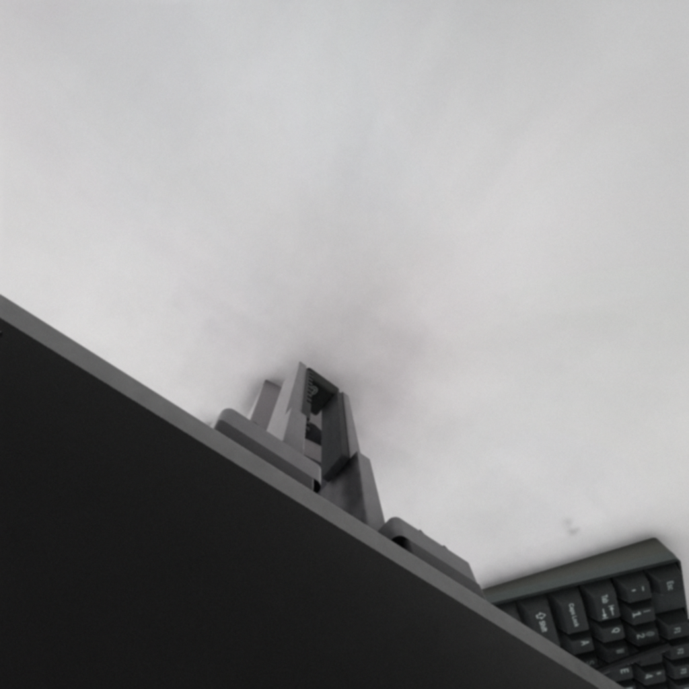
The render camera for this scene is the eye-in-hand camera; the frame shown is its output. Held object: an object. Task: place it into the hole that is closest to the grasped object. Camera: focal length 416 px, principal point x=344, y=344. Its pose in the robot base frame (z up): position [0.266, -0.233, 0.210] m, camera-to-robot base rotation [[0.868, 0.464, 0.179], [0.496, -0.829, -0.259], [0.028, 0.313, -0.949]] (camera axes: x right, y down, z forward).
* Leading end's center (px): x=300, y=407
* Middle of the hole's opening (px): x=308, y=430
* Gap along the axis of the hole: 11.9 mm
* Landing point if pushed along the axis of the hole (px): x=288, y=427
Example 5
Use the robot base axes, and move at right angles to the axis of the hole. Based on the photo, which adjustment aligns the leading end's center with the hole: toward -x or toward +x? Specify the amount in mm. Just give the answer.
10.4 mm +x
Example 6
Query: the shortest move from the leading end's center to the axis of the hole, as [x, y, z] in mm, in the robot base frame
[10.4, 0.0, -5.9]
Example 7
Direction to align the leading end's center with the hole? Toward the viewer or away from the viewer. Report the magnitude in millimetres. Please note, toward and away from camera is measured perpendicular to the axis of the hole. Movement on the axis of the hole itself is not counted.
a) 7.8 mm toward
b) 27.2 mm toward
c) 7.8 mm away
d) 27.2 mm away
c
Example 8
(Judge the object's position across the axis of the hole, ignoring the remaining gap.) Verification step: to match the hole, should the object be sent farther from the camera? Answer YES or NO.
YES
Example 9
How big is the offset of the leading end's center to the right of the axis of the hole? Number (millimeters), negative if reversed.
-9.1
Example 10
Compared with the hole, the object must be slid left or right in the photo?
Right
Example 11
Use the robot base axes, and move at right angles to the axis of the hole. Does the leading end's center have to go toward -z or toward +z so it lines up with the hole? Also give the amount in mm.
5.9 mm -z
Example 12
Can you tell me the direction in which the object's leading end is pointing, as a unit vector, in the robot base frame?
[-0.16, -0.99, -0.06]
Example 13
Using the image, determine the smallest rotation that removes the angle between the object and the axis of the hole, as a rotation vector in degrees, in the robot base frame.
[-3, 0, 9]
